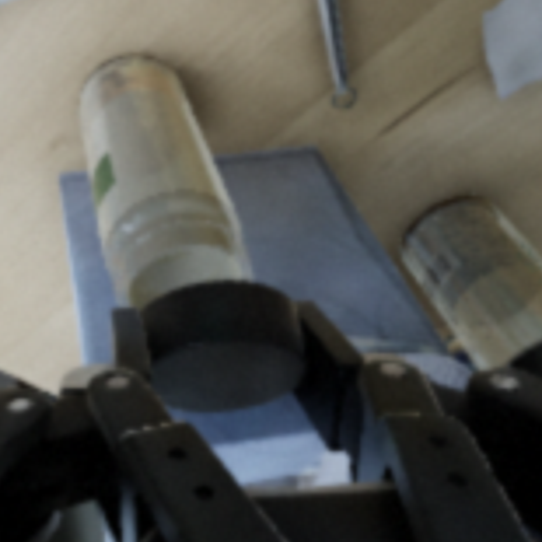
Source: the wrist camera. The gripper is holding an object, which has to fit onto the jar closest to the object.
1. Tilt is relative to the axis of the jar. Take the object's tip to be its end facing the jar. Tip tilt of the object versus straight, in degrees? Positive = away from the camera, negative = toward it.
-9°

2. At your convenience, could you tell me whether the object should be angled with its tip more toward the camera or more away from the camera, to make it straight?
Away

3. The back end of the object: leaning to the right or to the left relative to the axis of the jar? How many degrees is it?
9 degrees left

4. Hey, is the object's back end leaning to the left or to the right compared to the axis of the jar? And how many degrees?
9 degrees left
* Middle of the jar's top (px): (186,294)
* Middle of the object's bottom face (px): (214,324)
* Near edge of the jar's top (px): (171,247)
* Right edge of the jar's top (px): (252,274)
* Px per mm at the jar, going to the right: 3.7
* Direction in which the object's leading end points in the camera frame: [-0.02, -0.83, 0.56]
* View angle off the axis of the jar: 48 degrees
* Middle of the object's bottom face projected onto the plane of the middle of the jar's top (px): (203,292)
